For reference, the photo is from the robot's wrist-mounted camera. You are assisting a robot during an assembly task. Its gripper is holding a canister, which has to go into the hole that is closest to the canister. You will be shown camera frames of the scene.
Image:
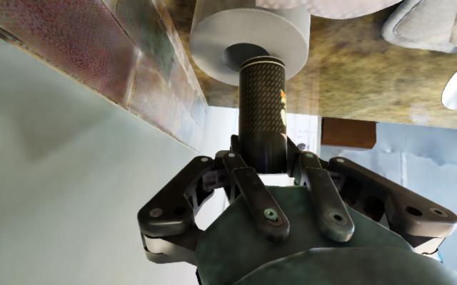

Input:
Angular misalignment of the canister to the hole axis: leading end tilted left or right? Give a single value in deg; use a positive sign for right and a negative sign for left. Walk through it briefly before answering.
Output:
Leading end at (261, 68)
50 mm back along its center line: (262, 124)
If it were straight, that would be at (255, 122)
The difference has a component of 7.0 px right
At about 1.2 px/mm, that's 7.0 / 1.2 = 5.8 mm
Its rear end leans asin(5.8 / 50) = 7° that way, so its leading end points left
Answer: -7
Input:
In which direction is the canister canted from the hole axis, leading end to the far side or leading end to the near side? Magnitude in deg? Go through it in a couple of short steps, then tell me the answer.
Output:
If it were straight, the canister would be seen about 57° from end-on
It's seen about 62° from end-on
Its rear end leans 62 - 57 = 5° to the far side, so its leading end points to the near side
Answer: Near side, 5°
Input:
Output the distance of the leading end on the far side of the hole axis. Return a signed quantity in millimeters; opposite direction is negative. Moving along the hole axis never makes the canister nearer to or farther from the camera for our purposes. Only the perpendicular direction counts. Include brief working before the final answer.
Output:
Leading end at (261, 68), hole at (246, 60)
Gap along the axis ≈ 2.9 mm
Pushed straight in, it lands at (262, 65)
Its miss has a component of 4.1 px to the far side
Scale that way ≈ 0.7 px/mm
Offset = 4.1 / 0.7 = 5.9 mm
Answer: 5.9
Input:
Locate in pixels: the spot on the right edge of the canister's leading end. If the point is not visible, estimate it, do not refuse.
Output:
(284, 67)
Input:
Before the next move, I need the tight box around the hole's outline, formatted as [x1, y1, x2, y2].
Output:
[222, 43, 271, 73]
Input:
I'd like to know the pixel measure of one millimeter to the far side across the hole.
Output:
0.7
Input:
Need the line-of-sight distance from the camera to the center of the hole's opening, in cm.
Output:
17.4 cm
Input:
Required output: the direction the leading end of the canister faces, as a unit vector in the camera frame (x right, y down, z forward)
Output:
[0.01, -0.99, 0.11]
